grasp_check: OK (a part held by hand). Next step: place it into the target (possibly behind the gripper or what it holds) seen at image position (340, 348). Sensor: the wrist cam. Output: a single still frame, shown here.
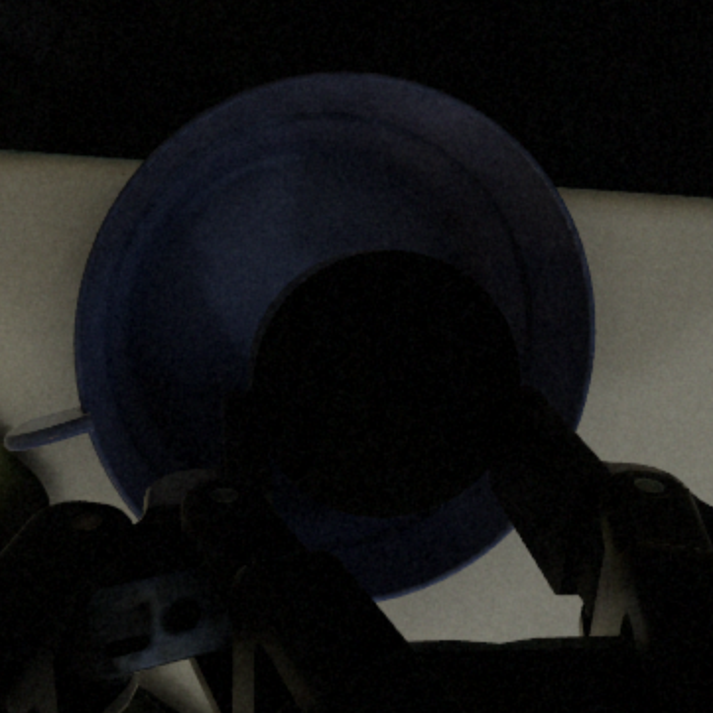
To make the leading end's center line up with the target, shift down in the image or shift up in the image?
Up

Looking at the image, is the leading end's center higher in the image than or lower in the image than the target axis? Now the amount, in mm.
5 mm lower

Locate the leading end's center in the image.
[371, 375]

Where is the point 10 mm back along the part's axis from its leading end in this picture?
[382, 383]

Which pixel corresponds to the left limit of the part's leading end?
[247, 376]

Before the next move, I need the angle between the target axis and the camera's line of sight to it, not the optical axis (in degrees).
11

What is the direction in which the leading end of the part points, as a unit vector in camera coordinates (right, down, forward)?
[-0.07, -0.12, 0.99]

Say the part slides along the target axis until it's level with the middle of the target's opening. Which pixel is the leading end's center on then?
[367, 372]

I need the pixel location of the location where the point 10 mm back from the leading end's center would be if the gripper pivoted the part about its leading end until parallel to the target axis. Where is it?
[382, 382]
